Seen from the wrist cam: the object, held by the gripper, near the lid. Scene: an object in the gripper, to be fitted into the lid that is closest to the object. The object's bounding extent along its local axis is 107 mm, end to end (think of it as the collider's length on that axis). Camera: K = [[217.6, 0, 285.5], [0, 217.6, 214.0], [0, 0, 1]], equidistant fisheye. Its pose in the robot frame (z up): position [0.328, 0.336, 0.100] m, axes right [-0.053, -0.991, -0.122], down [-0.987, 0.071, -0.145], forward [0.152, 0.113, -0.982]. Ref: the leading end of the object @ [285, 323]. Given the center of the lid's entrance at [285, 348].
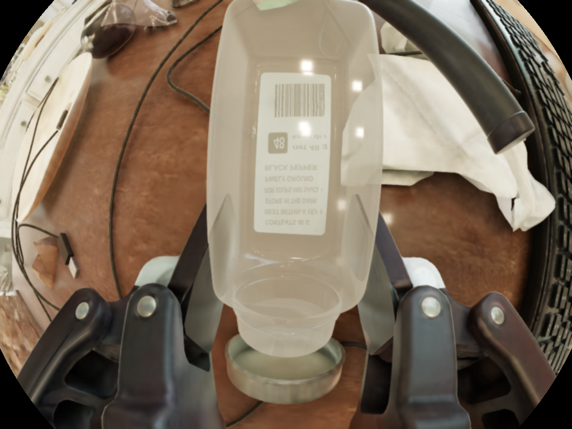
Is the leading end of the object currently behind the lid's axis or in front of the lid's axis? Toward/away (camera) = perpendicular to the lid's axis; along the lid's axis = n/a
behind
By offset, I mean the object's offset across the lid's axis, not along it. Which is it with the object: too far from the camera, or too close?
Too far from the camera, 3.1 mm.
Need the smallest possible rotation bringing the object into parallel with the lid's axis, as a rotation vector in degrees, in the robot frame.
[2, 18, 2]
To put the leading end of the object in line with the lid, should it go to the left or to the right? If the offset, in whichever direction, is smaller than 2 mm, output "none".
none
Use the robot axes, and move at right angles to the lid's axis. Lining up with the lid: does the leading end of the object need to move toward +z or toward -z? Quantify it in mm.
+z, 3.1 mm
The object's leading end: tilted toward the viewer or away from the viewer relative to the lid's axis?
away
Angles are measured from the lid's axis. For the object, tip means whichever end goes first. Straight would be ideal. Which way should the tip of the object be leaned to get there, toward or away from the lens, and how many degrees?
Toward the lens, 18°
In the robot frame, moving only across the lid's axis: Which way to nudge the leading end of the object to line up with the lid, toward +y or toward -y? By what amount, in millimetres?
-y, 0.7 mm
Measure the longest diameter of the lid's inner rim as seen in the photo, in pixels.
113 px
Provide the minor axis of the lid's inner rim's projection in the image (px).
50 px
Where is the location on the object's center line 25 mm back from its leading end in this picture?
[289, 265]
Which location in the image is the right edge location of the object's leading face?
[333, 324]
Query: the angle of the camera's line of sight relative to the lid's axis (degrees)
62°
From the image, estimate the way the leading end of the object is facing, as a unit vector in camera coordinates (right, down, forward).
[-0.04, 0.98, 0.18]
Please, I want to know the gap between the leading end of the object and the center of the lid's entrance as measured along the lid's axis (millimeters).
9.5 mm
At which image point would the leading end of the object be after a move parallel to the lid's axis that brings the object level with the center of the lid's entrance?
[284, 345]
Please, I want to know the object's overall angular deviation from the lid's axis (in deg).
18°
